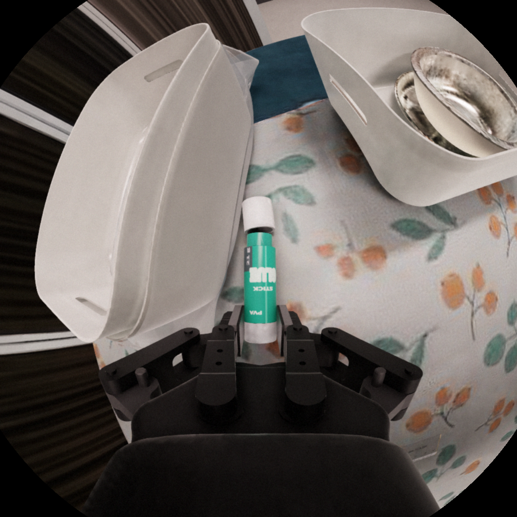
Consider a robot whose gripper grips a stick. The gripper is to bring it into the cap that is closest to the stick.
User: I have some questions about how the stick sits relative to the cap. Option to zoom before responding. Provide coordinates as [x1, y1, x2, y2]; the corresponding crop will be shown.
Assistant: [210, 190, 350, 330]
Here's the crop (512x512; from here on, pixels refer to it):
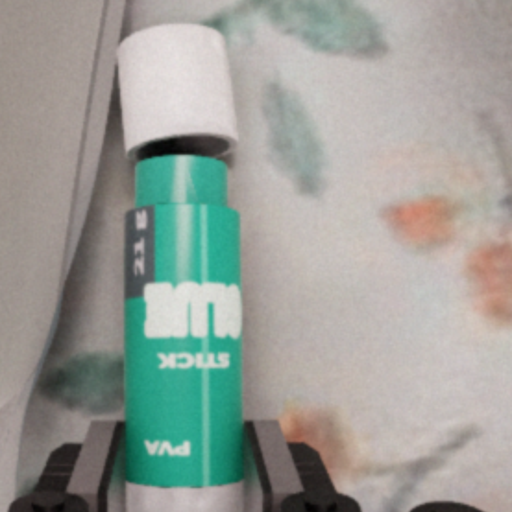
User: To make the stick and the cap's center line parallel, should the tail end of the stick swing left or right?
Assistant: Right
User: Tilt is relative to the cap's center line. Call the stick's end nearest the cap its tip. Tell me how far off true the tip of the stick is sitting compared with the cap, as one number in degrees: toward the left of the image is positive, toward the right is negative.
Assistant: -5°
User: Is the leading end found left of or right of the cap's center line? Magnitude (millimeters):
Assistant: Left, 0.6 mm
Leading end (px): x=181, y=166
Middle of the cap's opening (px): x=182, y=150
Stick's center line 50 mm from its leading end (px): x=183, y=407
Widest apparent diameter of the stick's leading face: 92 px
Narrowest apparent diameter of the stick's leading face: 24 px
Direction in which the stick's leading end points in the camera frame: [-0.01, -0.99, 0.15]
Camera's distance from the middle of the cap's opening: 16.7 cm
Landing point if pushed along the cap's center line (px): x=179, y=148
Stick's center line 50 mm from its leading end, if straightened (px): x=206, y=406
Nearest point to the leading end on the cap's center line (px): x=184, y=168
